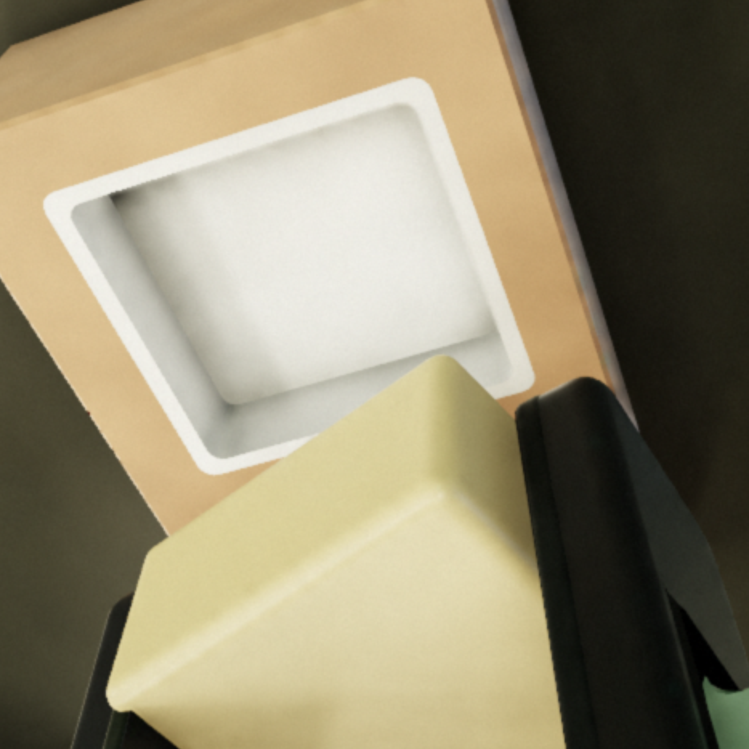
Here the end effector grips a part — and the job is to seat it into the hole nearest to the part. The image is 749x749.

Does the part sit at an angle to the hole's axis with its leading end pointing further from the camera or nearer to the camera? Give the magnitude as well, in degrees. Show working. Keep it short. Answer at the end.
Leading end at x=410, y=558
10 mm back along its center line: x=407, y=651
If it were straight, that would be at x=407, y=652
The difference has a component of 0.4 px nearer to the camera
At about 9.03 px/mm, that's 0.4 / 9.03 = 0.0 mm
Its rear end leans asin(0.0 / 10) = 0° that way
So: 0°
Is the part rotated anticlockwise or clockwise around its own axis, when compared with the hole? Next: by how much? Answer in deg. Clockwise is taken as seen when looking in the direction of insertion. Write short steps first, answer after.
Across its leading end, its midline runs from x=270, y=644 to x=566, y=463
Matched to the hole, that would run from x=232, y=603 to x=596, y=511
So it's rolled about 21° anticlockwise
So: 21° anticlockwise
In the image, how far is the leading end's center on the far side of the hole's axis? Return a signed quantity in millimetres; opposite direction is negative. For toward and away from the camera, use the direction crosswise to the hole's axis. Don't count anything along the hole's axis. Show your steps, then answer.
Leading end at x=410, y=558, hole at x=302, y=298
Gap along the axis ≈ 25.1 mm
Pushed straight in, it lands at x=415, y=383
Its miss has a component of 72.4 px further from the camera
Scale that way ≈ 8.48 px/mm
Offset = 72.4 / 8.48 = 8.5 mm
So: 8.5
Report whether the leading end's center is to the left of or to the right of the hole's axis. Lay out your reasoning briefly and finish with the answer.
Leading end at x=410, y=558, hole at x=302, y=298
Gap along the axis ≈ 25.1 mm
Pushed straight in, it lands at x=415, y=383
Its miss has a component of 120.7 px to the right
Scale that way ≈ 10.25 px/mm
Offset = 120.7 / 10.25 = 11.8 mm
So: Right
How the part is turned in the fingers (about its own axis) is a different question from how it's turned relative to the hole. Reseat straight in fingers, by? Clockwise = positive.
+10°
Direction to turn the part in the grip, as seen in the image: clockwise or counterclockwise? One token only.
clockwise
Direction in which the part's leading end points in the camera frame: [-0.03, -0.57, 0.82]
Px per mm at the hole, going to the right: 10.6
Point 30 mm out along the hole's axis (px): x=263, y=509
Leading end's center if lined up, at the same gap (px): x=271, y=466
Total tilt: 0°
